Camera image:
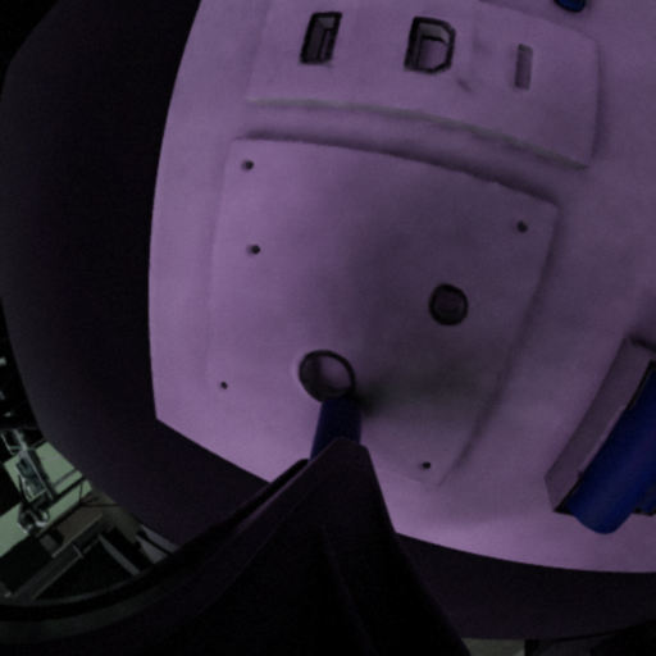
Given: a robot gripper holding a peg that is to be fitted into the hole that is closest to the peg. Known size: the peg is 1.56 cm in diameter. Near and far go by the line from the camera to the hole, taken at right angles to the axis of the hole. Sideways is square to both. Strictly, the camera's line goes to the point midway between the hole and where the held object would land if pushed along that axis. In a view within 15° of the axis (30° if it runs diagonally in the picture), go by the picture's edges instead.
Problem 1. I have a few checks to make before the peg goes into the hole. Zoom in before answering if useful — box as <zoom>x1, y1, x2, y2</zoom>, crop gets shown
<zoom>220, 310, 400, 490</zoom>
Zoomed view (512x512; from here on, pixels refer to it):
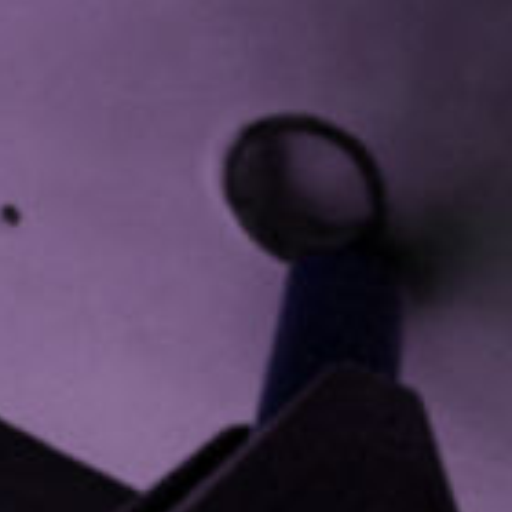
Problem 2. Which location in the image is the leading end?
(346, 289)
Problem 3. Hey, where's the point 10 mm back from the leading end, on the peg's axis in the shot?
(337, 348)
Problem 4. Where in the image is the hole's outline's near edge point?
(335, 144)
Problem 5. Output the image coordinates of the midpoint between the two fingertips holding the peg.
(313, 413)
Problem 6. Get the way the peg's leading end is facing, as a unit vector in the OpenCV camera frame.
[0.13, -0.50, 0.86]
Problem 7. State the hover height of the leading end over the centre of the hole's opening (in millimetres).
2.7 mm
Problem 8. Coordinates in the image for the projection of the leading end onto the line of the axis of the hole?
(296, 203)
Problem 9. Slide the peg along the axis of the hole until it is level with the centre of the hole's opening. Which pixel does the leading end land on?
(352, 278)
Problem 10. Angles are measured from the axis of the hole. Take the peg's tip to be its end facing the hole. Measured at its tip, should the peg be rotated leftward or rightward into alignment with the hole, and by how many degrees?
Rightward, 16°
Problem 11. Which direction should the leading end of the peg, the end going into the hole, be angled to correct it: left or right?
right
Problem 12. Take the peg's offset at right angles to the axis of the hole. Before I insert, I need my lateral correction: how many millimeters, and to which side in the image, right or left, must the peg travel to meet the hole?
11.1 mm, left
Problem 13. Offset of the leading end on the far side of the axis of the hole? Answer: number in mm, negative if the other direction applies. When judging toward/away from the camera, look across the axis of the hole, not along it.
6.7
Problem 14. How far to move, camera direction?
6.7 mm toward the camera.
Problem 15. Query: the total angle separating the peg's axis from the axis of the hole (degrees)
17 degrees
